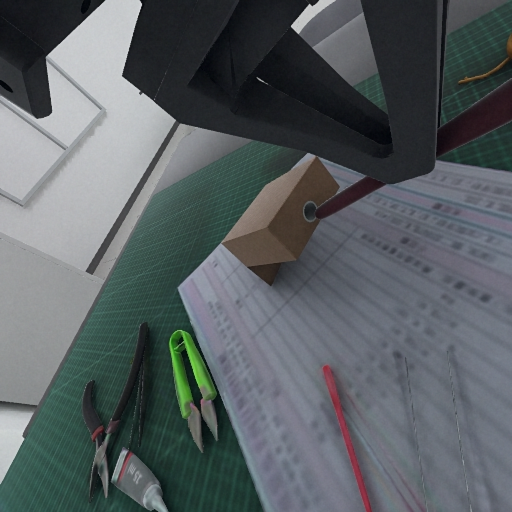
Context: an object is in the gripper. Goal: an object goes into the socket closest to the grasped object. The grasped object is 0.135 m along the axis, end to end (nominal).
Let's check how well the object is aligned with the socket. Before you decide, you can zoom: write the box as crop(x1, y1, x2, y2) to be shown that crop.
crop(280, 170, 380, 270)
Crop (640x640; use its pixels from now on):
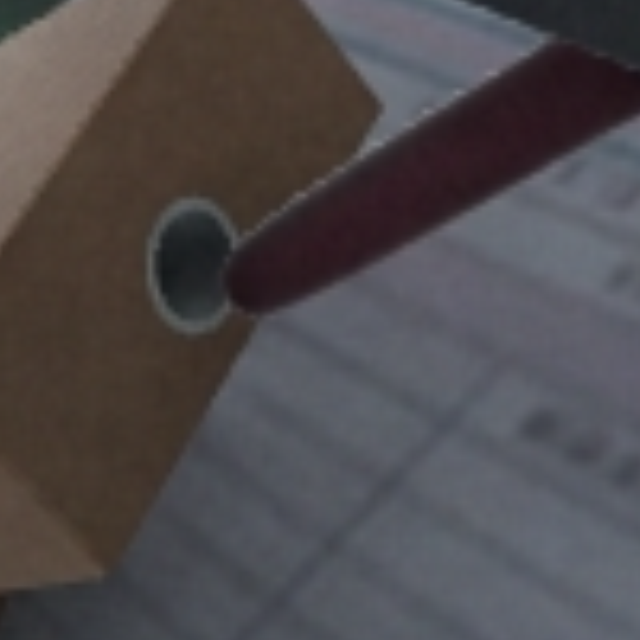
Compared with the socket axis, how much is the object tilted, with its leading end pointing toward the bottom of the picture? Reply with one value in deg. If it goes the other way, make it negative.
+9
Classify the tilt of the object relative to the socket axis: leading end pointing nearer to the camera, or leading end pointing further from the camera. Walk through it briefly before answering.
If it were straight, the object would be seen about 48° from end-on
It's seen about 40° from end-on
Its back end leans 48 - 40 = 8° nearer to the camera, so its leading end points further from the camera
Answer: further
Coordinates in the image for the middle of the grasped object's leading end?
[242, 286]
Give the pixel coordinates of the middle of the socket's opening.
[195, 265]
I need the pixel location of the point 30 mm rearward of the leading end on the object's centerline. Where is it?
[503, 130]
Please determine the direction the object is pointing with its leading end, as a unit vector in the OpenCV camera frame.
[-0.36, 0.20, 0.91]
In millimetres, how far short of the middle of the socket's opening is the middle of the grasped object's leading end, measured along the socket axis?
4.3 mm
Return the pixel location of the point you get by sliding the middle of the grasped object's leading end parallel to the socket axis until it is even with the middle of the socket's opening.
[205, 297]
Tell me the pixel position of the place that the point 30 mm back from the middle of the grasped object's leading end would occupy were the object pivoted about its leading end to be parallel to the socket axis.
[567, 181]
